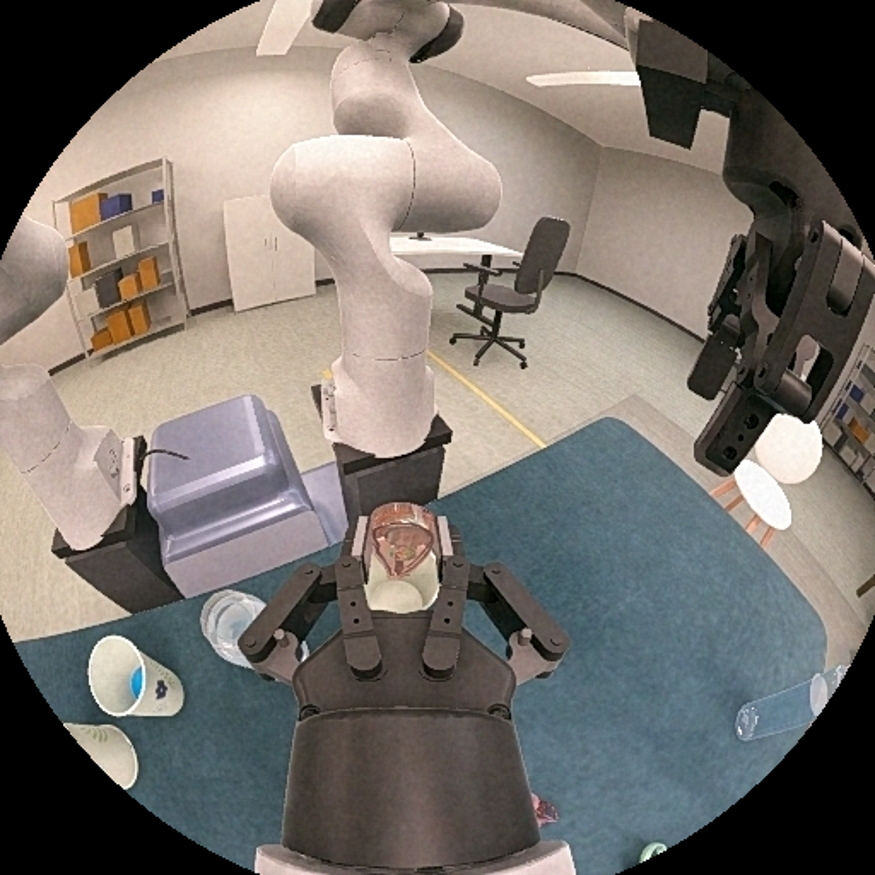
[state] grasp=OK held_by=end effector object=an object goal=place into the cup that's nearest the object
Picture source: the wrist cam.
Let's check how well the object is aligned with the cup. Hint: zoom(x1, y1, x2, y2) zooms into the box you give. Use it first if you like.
zoom(320, 490, 500, 670)
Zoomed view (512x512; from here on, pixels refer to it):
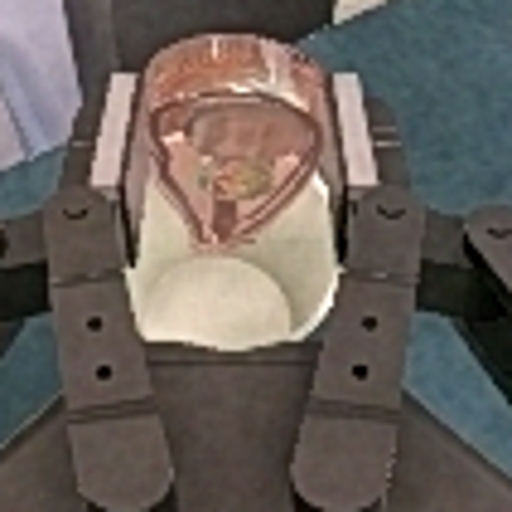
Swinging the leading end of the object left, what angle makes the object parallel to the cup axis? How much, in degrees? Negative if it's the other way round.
-3
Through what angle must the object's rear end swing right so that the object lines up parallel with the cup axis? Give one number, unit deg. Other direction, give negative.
-3
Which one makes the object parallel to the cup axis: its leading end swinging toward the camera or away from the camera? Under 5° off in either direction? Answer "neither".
neither
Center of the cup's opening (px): x=214, y=241
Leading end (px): x=211, y=237
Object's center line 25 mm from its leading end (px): x=216, y=198
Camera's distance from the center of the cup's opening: 27.5 cm
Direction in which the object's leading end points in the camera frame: [-0.16, 0.73, 0.66]
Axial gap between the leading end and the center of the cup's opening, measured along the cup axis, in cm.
Unclear at this size: probably 1 to 3.9 cm. A closer look would help.
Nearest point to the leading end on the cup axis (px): x=214, y=220
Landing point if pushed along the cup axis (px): x=211, y=257
